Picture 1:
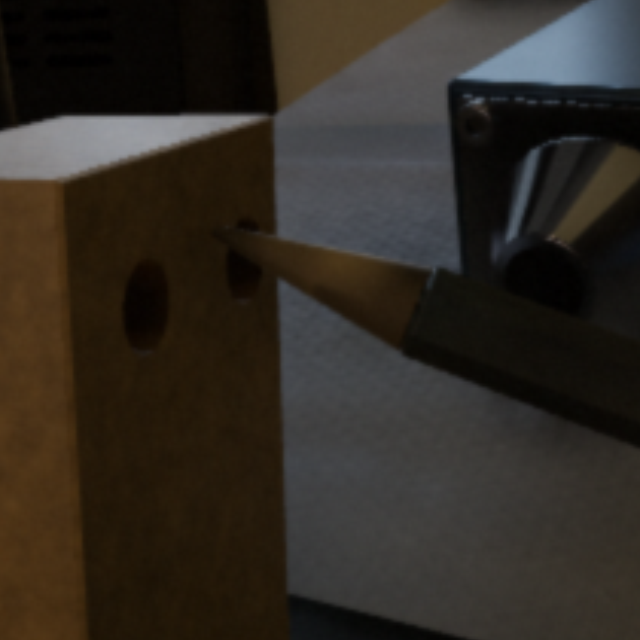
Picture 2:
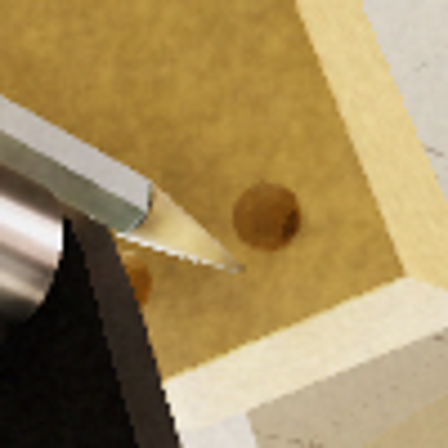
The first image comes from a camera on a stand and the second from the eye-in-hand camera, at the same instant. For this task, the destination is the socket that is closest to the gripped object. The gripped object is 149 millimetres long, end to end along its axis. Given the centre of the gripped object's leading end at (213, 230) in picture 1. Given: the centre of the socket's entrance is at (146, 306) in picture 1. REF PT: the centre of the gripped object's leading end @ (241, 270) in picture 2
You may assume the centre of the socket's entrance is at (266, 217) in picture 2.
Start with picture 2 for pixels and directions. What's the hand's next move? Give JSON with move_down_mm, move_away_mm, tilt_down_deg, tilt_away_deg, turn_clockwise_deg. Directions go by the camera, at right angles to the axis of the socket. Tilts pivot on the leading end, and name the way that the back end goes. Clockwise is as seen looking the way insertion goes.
{"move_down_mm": -6.2, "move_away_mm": 1.8, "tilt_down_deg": 8, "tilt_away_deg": -23, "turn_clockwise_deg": 0}
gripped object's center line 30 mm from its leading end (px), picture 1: (606, 380)
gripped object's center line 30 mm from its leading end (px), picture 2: (27, 149)
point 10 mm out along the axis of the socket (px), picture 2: (222, 199)
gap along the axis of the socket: 5 mm
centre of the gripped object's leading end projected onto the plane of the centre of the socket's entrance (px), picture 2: (261, 277)
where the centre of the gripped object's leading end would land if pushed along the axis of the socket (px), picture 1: (159, 228)
